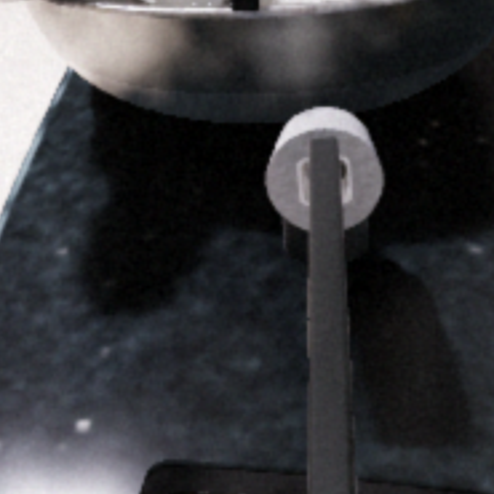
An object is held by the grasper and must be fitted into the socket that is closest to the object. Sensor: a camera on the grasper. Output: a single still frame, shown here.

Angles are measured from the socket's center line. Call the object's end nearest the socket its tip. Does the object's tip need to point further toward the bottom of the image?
Yes
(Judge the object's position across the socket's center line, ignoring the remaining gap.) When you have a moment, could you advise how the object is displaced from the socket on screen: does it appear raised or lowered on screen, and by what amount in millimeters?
Raised, 9.5 mm
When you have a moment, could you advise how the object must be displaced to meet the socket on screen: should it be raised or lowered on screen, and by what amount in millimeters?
Lowered, 9.5 mm
